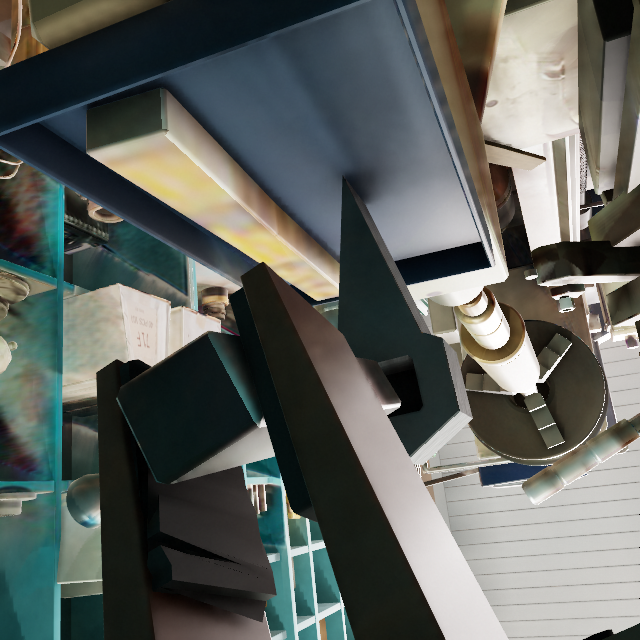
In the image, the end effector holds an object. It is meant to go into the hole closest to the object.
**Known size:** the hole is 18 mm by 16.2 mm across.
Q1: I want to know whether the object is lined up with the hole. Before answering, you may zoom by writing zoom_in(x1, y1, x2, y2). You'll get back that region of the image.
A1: zoom_in(310, 340, 470, 500)
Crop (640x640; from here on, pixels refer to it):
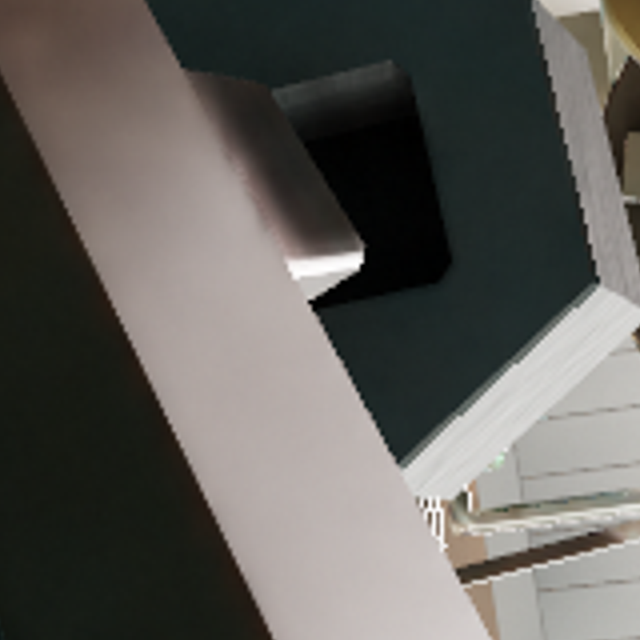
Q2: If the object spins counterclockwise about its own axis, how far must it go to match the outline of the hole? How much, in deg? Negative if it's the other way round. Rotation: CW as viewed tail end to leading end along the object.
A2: -18
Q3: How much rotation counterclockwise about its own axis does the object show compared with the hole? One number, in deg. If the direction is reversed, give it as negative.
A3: 18
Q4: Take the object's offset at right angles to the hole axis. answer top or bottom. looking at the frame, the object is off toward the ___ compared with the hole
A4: bottom
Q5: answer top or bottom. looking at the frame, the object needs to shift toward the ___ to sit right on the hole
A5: top
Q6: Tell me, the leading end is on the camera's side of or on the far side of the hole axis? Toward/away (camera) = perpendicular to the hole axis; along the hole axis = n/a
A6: Far side
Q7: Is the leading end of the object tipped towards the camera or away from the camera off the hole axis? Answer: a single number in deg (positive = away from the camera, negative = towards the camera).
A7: 5
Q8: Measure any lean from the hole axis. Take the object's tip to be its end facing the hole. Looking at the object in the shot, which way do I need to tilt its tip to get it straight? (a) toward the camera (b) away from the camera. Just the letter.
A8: a
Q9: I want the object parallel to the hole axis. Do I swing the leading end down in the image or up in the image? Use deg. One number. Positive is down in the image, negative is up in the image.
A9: 5
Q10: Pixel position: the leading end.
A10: (218, 228)
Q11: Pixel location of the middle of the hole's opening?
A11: (309, 195)
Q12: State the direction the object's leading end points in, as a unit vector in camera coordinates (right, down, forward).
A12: [0.31, 0.10, 0.95]
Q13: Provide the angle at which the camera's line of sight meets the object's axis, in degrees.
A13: 14°
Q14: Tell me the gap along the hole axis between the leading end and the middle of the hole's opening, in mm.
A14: 8 mm
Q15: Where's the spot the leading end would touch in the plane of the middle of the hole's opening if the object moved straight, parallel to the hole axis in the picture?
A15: (249, 239)
